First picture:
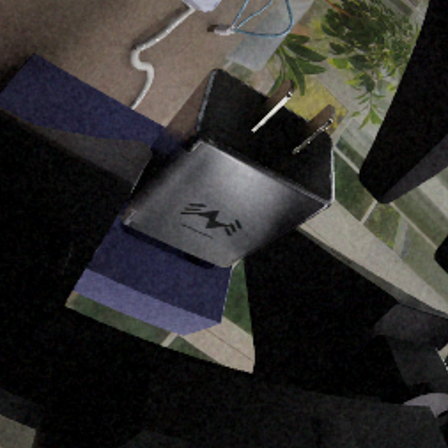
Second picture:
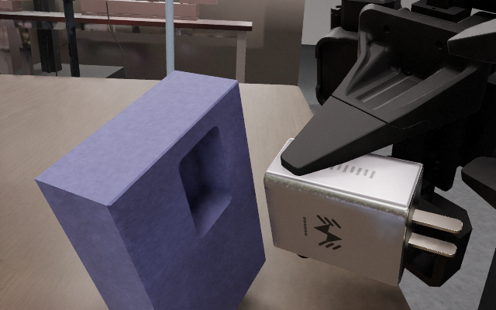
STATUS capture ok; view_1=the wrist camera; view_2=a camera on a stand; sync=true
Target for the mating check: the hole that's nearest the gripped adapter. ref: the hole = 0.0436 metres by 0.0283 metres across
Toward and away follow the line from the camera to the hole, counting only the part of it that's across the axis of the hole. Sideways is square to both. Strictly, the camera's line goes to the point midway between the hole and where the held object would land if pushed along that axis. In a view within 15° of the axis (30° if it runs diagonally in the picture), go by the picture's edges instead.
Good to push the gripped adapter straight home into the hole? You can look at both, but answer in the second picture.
Not yet. Move the gripped adapter 5 mm toward the bottom of the picture and 13 mm to the near side. Then guide it straight in.
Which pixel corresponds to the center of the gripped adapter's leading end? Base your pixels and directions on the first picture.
(183,214)
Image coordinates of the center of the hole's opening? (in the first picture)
(174,223)
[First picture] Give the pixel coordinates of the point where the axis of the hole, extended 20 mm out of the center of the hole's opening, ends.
(197,203)
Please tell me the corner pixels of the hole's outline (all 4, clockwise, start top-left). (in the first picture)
(138,174), (225,217), (213,272), (116,228)
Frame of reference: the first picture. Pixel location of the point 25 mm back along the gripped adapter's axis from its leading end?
(220,182)
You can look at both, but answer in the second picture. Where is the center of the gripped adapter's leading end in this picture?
(281,193)
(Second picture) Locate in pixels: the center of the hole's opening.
(208,183)
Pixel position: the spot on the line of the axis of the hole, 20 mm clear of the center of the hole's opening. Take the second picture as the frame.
(249,196)
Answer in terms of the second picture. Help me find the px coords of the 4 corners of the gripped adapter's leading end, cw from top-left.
(291,133), (298,206), (273,249), (261,175)
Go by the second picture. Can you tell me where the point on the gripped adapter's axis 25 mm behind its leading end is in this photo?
(339,208)
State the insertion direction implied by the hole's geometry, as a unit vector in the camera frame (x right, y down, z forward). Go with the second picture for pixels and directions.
[-0.87, -0.21, 0.45]
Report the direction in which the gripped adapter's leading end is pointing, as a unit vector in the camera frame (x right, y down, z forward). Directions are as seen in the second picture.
[-0.87, -0.20, 0.45]
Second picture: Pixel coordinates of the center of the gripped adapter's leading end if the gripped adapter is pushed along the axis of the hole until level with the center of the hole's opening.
(225,177)
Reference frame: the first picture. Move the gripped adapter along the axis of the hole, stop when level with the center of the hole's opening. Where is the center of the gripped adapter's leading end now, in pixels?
(152,241)
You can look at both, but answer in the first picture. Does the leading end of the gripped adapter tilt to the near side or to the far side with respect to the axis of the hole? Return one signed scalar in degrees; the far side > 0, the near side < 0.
0
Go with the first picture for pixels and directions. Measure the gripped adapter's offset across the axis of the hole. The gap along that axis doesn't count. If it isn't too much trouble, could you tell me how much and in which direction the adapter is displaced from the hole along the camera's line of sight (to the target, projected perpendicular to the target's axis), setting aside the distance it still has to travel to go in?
14 mm toward the camera
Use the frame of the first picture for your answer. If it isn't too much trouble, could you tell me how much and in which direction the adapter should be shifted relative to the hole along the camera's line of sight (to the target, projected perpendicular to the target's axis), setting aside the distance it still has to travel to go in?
14 mm away from the camera
